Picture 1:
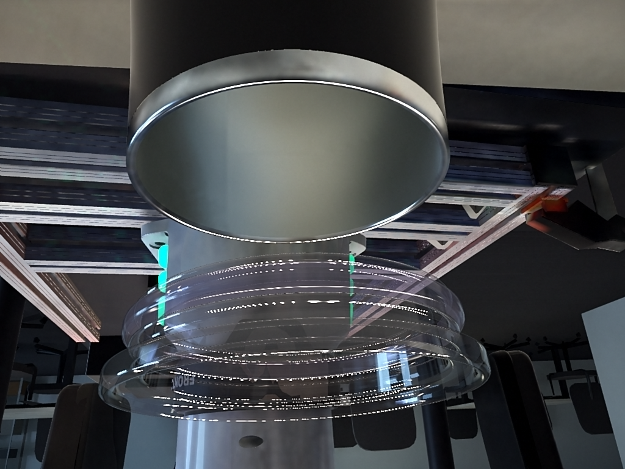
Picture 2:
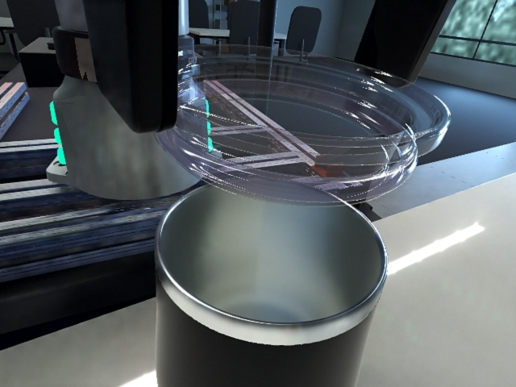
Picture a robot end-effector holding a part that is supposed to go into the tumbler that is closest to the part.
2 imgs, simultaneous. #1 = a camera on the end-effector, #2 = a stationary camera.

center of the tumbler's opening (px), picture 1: (291, 185)
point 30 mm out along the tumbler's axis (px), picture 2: (281, 149)
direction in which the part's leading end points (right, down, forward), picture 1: [-0.05, -0.88, 0.47]
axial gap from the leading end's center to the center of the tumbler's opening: 34 mm
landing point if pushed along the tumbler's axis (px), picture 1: (291, 186)
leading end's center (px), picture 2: (282, 136)
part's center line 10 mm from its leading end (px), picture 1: (297, 362)
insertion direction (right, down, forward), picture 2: [-0.08, 0.85, 0.51]
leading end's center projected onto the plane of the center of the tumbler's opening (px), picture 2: (270, 227)
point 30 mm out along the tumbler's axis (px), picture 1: (294, 300)
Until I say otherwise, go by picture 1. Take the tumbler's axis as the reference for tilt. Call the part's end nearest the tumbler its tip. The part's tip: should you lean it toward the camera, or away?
toward
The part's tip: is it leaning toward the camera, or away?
away
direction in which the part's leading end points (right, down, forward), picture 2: [-0.12, 0.81, 0.57]
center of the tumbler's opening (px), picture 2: (271, 228)
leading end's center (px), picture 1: (295, 317)
